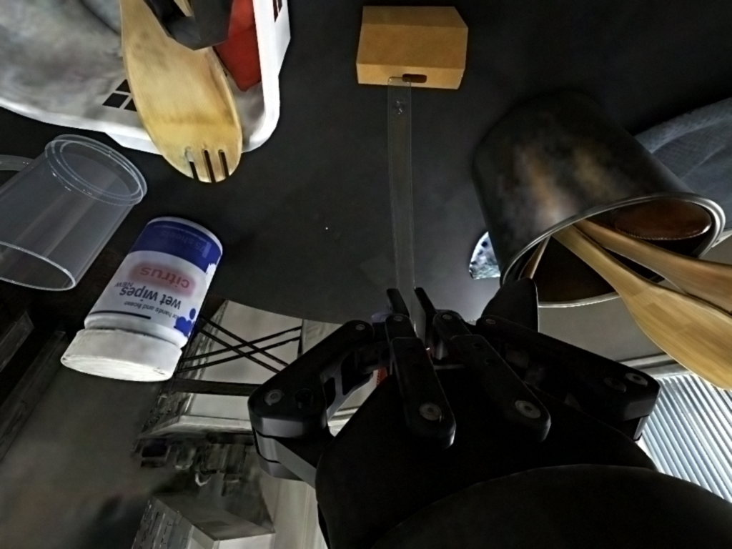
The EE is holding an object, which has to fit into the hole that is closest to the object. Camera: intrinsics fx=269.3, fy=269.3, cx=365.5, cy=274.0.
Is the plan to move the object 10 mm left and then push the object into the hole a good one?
Not yet. That move goes the wrong way. Swing the object's tail end 7.1° left and 2.7° closer to the camera, pivoting on its leading end. Twist it 7.4° counterclockwise, as seen from its tail end. Move the object 10 mm right. Then guide it straight in.
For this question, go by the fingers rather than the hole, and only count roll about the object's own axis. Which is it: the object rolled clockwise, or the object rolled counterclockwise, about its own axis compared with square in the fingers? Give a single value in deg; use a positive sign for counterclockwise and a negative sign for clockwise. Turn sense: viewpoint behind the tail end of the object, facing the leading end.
-1.4
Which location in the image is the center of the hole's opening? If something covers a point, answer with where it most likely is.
(414, 78)
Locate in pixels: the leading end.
(399, 79)
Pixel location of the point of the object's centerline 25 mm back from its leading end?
(400, 113)
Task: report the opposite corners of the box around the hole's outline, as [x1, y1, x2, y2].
[401, 73, 427, 83]
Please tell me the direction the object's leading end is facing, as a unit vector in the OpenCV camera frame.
[-0.01, -0.99, 0.10]
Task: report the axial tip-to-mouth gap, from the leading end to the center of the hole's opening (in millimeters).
1
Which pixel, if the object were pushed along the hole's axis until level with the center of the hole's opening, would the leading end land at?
(399, 77)
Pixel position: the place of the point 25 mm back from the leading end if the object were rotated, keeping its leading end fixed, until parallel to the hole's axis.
(395, 111)
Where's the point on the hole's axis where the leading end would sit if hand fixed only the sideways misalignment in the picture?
(414, 80)
